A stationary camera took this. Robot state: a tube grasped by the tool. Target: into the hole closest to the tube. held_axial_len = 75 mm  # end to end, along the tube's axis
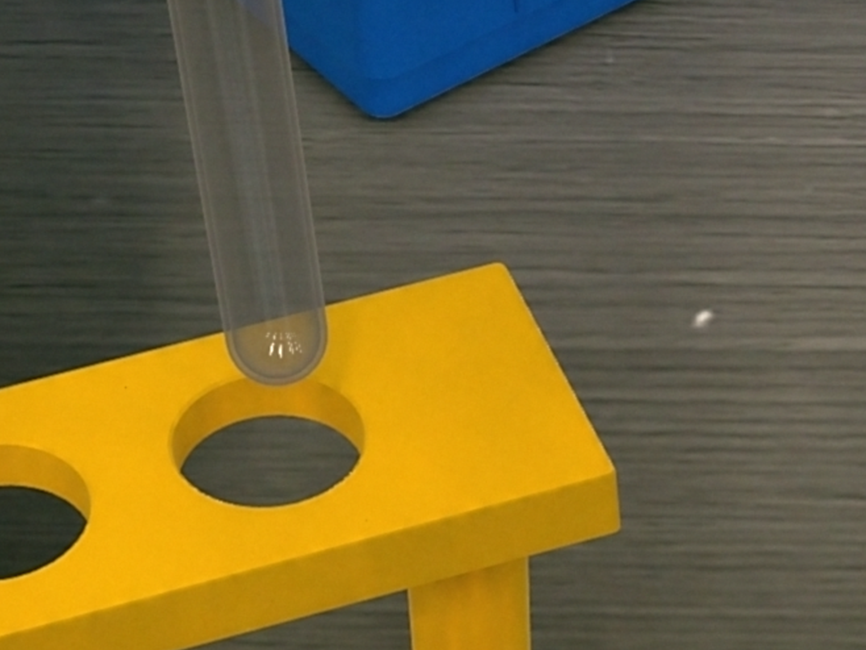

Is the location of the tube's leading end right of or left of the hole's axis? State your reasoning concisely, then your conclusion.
Lower end at (282, 374), hole at (268, 437)
Gap along the axis ≈ 4.6 mm
Pushed straight in, it lands at (285, 404)
Its miss has a component of 20.1 px right
Scale that way ≈ 8.92 px/mm
Offset = 20.1 / 8.92 = 2.3 mm
=> right
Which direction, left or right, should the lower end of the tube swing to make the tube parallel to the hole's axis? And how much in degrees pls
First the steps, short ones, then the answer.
Lower end at (282, 374)
50 mm back along its center line: (225, 9)
If it were straight, that would be at (253, 23)
The difference has a component of 26.3 px left
At about 9.52 px/mm, that's 26.3 / 9.52 = 2.8 mm
Its top leans asin(2.8 / 50) = 3° that way, so its lower end points right
=> left, 3°
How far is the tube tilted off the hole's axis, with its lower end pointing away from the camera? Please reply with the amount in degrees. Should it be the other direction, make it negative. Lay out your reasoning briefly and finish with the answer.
Lower end at (282, 374)
50 mm back along its center line: (225, 9)
If it were straight, that would be at (253, 23)
The difference has a component of 17.5 px away from the camera
At about 5.86 px/mm, that's 17.5 / 5.86 = 3.0 mm
Its top leans asin(3.0 / 50) = 3° that way, so its lower end points towards the camera
=> -3
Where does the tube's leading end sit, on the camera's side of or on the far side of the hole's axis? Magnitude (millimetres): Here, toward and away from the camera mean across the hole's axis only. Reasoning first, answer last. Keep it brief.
Lower end at (282, 374), hole at (268, 437)
Gap along the axis ≈ 4.6 mm
Pushed straight in, it lands at (285, 404)
Its miss has a component of 31.0 px away from the camera
Scale that way ≈ 6.07 px/mm
Offset = 31.0 / 6.07 = 5.1 mm
=> far side, 5.1 mm
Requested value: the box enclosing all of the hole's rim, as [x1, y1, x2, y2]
[171, 371, 365, 505]
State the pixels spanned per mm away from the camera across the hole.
6.1
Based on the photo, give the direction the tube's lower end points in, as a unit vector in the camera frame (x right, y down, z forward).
[0.09, 0.78, 0.62]
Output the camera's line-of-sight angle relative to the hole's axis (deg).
47°
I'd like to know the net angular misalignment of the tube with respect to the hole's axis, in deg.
5°
